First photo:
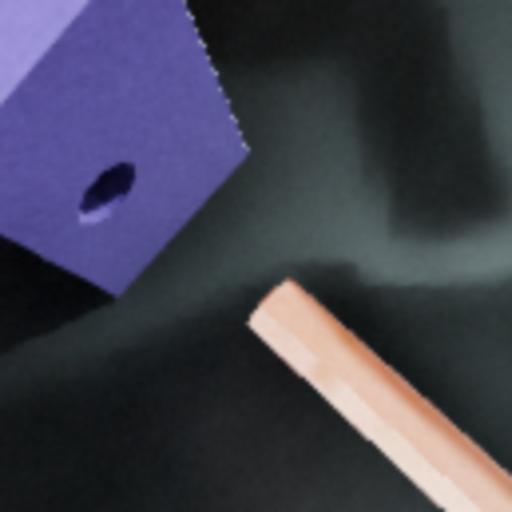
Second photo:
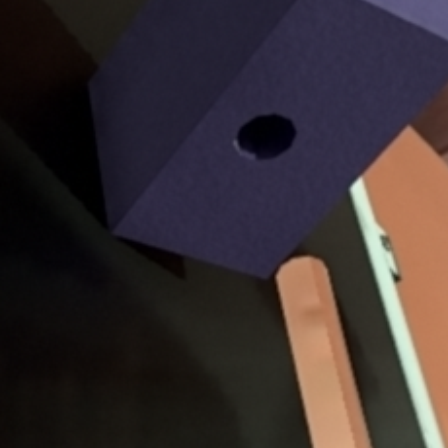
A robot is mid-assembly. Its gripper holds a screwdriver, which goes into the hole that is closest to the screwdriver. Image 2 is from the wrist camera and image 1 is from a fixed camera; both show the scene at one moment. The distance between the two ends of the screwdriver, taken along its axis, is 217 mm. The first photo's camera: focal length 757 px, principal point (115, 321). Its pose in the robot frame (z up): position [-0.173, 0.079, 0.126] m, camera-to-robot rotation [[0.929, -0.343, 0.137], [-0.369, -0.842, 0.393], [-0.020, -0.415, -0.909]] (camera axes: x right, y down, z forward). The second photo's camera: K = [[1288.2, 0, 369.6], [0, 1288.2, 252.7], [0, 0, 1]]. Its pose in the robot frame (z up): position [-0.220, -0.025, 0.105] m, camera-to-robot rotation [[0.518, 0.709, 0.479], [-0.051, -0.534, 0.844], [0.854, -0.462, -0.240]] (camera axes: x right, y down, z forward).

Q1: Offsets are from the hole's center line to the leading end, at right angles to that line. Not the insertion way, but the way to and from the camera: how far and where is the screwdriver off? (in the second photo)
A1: 4 mm too far from the camera
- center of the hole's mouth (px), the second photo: (265, 137)
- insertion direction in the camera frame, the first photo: [-0.67, -0.67, 0.32]
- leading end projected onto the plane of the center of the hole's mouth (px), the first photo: (134, 181)
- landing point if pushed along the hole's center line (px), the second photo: (271, 159)
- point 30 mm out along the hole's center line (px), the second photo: (314, 323)
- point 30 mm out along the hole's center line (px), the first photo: (331, 399)
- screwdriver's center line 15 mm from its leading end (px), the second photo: (327, 372)
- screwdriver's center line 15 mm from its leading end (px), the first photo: (389, 412)
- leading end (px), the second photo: (301, 272)
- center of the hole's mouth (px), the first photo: (107, 194)
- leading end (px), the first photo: (269, 301)

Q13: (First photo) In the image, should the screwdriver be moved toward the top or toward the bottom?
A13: Bottom

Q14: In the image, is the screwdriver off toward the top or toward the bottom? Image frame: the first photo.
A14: Top
